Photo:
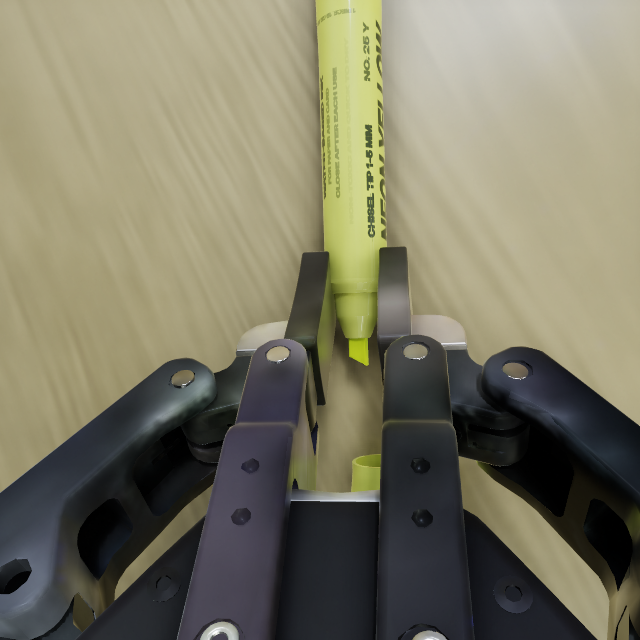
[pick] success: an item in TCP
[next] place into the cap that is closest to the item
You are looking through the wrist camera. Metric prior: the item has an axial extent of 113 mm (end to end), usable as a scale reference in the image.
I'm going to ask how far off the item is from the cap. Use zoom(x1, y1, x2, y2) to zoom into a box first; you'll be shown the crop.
zoom(230, 220, 500, 490)
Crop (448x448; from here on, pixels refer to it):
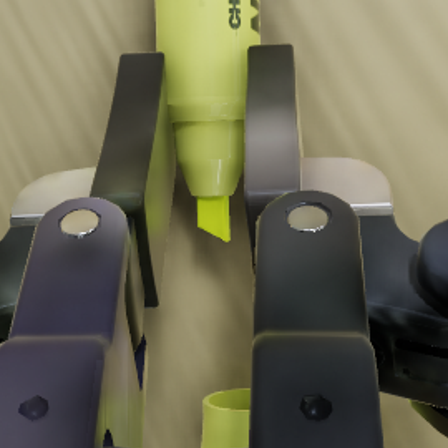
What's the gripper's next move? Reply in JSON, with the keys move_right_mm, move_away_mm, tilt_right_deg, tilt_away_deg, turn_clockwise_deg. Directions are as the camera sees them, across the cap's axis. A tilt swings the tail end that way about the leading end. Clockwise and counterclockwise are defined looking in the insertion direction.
{"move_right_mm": 3.3, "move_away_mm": 2.3, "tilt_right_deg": -1, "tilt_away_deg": 0, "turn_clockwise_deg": 0}
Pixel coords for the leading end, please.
[219, 241]
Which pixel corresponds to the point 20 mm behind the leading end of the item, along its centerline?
[216, 118]
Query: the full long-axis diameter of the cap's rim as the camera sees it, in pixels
79
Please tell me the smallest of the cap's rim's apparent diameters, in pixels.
20
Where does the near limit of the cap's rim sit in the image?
[248, 409]
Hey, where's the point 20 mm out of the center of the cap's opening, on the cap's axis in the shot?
[241, 279]
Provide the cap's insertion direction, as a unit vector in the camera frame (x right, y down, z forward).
[0.05, 1.00, 0.01]
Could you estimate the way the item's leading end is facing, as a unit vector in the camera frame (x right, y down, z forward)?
[0.03, 1.00, 0.02]
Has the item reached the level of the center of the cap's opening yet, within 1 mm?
No
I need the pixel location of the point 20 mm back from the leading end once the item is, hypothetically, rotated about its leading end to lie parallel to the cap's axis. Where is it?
[213, 118]
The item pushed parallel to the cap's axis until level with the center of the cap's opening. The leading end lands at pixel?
[227, 403]
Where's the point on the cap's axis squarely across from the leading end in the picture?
[239, 238]
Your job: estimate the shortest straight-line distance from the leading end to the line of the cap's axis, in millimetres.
4.0
